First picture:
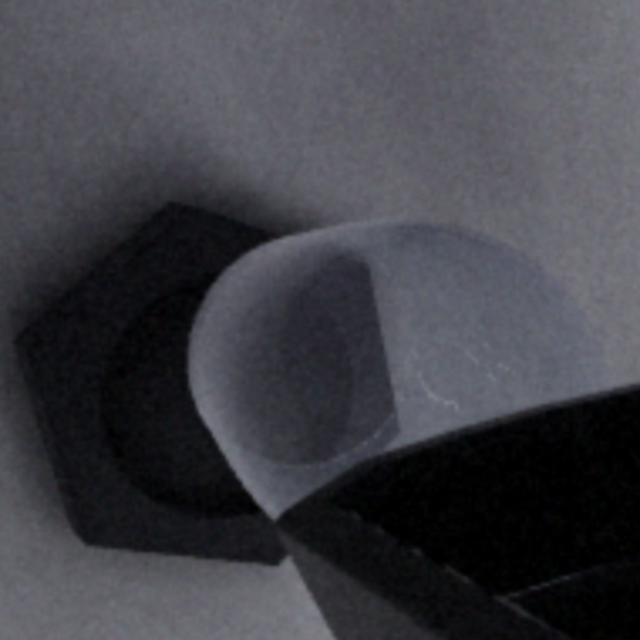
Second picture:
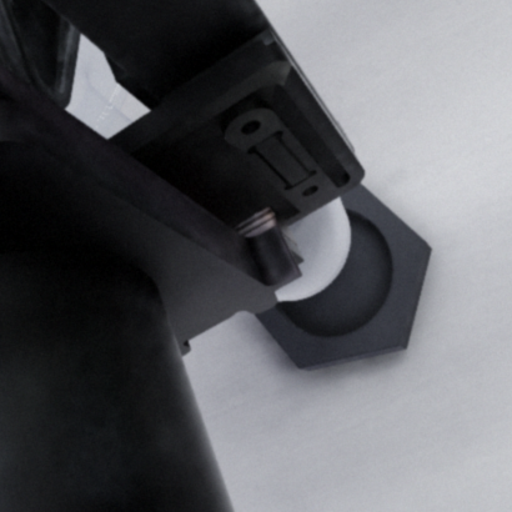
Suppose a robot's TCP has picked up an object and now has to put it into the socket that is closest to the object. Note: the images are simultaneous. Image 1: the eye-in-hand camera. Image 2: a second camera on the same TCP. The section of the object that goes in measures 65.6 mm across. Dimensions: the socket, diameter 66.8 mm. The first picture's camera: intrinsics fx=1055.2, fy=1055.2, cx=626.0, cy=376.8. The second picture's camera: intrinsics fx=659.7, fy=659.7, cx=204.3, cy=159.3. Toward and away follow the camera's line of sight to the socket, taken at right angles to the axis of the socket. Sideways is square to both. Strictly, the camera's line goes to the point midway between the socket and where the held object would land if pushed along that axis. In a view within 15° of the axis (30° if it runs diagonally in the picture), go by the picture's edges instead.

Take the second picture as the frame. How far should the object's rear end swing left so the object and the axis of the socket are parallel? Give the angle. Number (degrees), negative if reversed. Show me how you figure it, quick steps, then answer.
Leading end at [290, 238]
50 mm back along its center line: [251, 213]
If it were straight, that would be at [250, 212]
The difference has a component of 0.7 px right
At about 2.08 px/mm, that's 0.7 / 2.08 = 0.3 mm
Its rear end leans asin(0.3 / 50) = 0° that way
So: 0
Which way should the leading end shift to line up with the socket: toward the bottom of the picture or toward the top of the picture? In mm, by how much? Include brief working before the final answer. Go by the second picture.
Leading end at [290, 238], socket at [326, 269]
Gap along the axis ≈ 16.3 mm
Pushed straight in, it lands at [301, 246]
Its miss has a component of 26.2 px toward the top of the picture
Scale that way ≈ 1.89 px/mm
Offset = 26.2 / 1.89 = 13.9 mm
So: 13.9 mm down
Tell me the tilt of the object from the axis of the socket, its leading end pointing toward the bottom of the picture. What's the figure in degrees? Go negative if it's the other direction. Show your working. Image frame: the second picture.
Leading end at [290, 238]
50 mm back along its center line: [251, 213]
If it were straight, that would be at [250, 212]
The difference has a component of 0.6 px toward the bottom of the picture
At about 2.15 px/mm, that's 0.6 / 2.15 = 0.3 mm
Its rear end leans asin(0.3 / 50) = 0° that way
So: 0
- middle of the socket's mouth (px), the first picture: [237, 396]
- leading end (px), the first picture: [310, 354]
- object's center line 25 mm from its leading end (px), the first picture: [353, 372]
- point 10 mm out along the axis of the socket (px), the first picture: [251, 404]
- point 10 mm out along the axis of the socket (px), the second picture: [320, 265]
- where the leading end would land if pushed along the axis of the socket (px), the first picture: [285, 344]
